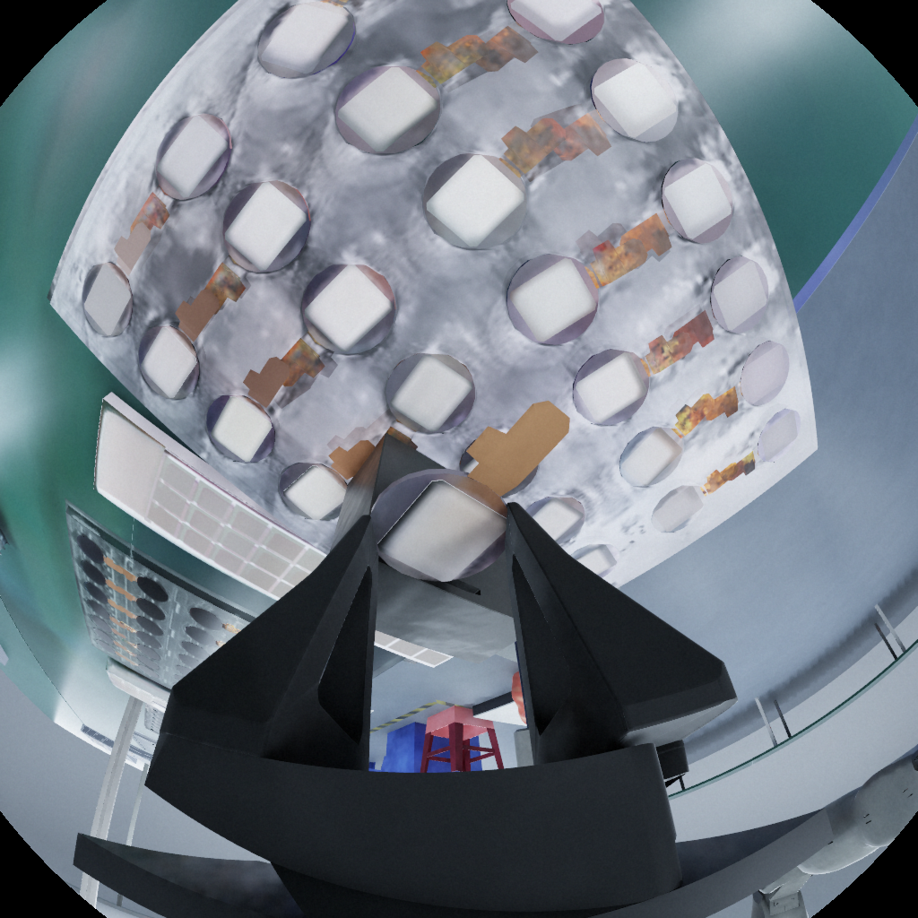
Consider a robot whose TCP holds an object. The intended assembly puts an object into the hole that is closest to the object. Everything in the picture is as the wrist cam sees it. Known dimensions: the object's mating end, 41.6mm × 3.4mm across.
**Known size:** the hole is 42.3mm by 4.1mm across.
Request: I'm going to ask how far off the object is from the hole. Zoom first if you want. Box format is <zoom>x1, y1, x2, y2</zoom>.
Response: <zoom>200, 340, 610, 750</zoom>
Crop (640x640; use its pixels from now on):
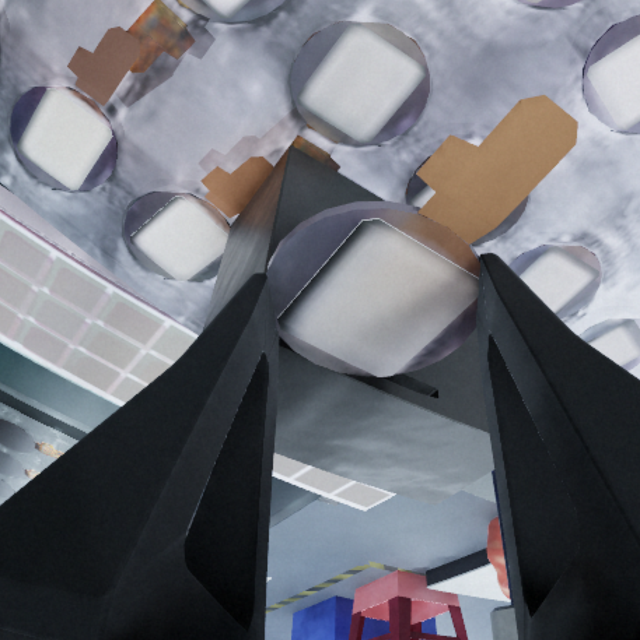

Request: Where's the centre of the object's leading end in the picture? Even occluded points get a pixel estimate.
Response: (318,361)

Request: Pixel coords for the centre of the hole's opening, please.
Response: (369,365)

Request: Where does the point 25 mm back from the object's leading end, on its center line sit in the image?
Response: (387,286)

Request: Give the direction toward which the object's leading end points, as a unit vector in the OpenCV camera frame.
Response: [-0.58, 0.70, 0.41]

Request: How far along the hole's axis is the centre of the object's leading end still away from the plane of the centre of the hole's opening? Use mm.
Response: 7 mm

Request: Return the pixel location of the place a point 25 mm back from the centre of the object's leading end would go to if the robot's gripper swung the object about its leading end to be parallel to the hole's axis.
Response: (391,289)

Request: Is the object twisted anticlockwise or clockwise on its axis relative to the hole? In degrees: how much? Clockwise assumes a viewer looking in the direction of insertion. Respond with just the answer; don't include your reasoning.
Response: 2° clockwise

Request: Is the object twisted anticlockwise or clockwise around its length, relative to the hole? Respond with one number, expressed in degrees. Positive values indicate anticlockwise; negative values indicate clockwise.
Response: -2

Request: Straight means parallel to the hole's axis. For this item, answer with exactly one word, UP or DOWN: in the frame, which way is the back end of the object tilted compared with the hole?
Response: UP

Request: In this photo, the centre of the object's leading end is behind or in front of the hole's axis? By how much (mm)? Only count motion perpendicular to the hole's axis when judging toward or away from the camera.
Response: 20 mm in front

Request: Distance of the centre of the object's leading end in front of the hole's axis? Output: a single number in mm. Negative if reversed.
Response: +20
